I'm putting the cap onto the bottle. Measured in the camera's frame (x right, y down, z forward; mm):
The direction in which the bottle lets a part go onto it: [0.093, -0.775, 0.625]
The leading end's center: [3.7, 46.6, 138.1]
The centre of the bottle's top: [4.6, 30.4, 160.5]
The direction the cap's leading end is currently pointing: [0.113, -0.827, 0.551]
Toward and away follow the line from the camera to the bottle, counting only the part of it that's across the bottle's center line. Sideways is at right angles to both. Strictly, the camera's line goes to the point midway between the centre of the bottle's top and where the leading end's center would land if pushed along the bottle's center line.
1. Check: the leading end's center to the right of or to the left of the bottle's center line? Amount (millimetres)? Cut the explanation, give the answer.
1.4 mm right
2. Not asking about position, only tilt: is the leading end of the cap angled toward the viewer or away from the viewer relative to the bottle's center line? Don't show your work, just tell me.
Toward
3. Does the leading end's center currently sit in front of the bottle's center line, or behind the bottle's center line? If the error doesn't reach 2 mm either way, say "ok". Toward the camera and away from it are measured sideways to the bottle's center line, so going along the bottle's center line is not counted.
In front
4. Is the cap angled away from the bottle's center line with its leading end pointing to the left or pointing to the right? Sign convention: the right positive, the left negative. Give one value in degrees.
1
